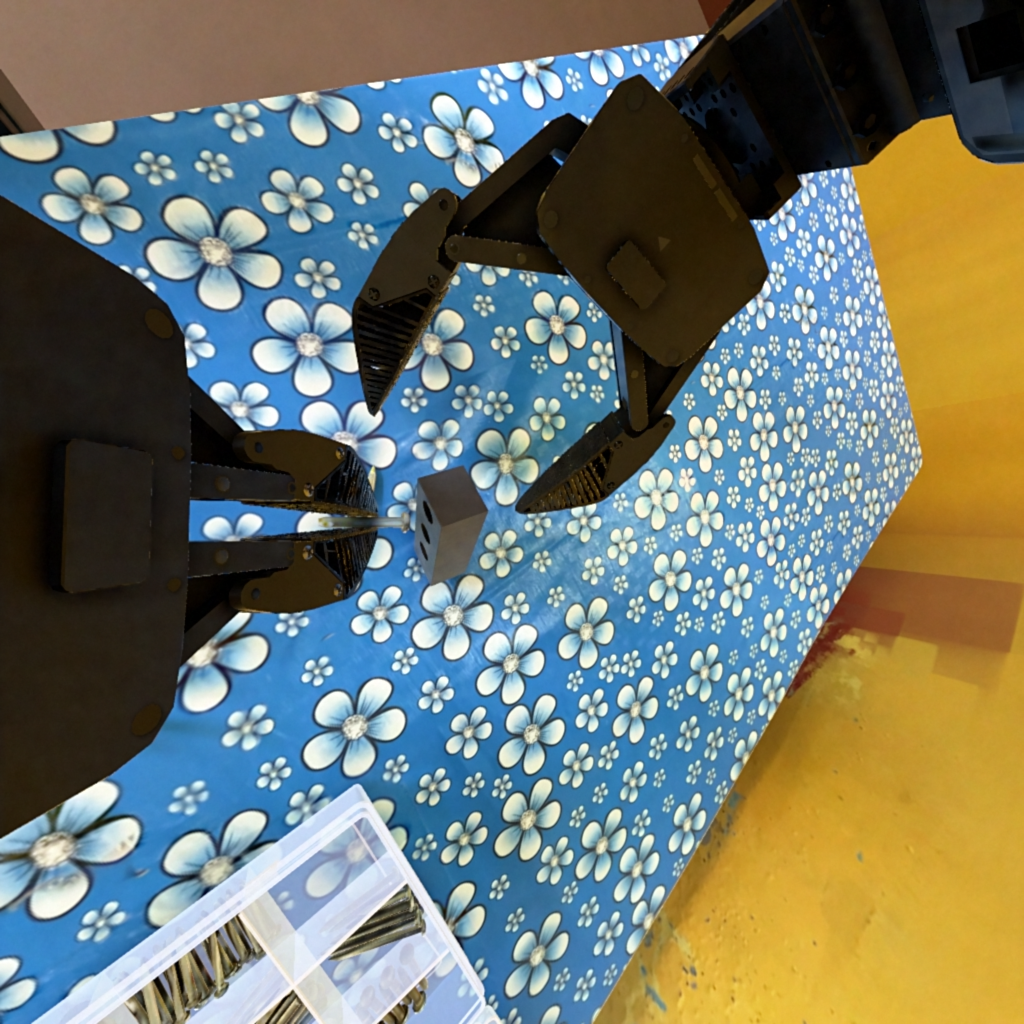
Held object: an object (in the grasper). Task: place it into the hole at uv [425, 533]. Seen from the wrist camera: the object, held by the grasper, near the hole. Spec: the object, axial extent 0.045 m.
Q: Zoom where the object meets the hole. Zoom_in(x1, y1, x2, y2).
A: zoom_in(320, 440, 470, 590)
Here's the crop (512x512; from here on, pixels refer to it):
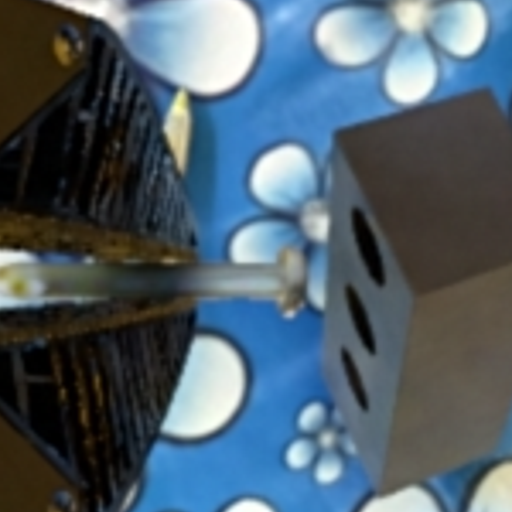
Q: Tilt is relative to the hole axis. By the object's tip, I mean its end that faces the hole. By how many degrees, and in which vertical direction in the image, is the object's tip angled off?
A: 18° down
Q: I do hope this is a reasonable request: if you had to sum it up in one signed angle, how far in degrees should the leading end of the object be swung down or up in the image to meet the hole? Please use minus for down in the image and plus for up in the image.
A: +18°
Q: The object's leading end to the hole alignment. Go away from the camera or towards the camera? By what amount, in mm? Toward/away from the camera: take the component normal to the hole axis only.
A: Hard to tell from this view: somewhere between 7.0 mm towards and 5.0 mm away. I'd look again from closer, or from another side.
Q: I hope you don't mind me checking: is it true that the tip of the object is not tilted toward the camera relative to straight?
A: Yes
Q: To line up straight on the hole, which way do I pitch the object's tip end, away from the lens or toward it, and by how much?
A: Toward the lens, 7°
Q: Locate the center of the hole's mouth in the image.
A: [360, 319]
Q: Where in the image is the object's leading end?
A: [304, 280]
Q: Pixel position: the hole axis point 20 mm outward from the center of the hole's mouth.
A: [241, 361]
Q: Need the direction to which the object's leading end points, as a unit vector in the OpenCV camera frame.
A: [0.85, 0.01, 0.52]
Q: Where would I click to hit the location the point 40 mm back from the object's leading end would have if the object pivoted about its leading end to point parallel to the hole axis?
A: [46, 366]
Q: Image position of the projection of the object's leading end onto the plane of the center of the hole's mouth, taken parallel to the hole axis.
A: [340, 267]
